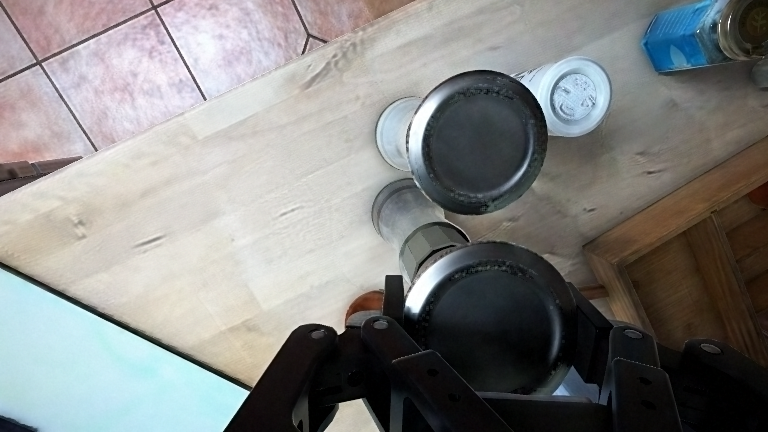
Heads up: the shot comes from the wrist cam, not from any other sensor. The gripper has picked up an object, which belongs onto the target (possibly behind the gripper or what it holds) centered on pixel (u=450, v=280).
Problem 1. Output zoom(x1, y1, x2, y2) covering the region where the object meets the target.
zoom(360, 190, 600, 430)
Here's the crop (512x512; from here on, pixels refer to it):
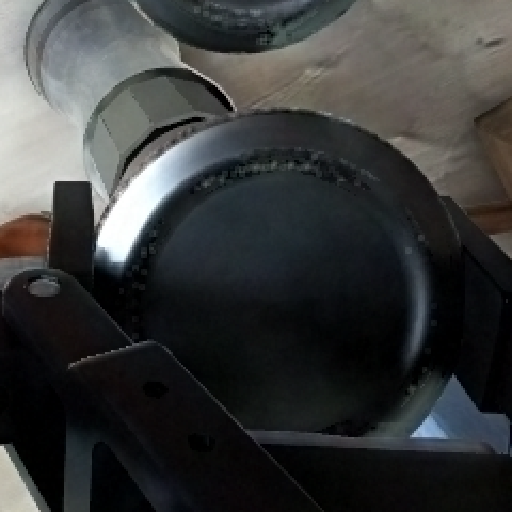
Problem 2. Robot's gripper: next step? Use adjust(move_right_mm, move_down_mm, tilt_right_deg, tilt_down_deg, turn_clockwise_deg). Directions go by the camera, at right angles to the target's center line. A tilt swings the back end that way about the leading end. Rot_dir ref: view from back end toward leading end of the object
adjust(-0.1, -0.7, 6, 12, 0)
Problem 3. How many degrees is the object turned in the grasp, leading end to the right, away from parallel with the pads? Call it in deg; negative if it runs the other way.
-1
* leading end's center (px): (213,223)
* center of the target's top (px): (193,192)
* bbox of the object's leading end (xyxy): [109, 119, 316, 326]
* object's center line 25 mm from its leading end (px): (235,250)
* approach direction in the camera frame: [-0.09, -0.23, 0.97]
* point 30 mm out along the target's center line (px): (228,244)
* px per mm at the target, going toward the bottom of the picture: 3.7
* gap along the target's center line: 17 mm
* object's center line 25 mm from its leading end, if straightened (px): (246,274)
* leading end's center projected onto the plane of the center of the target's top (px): (194,195)
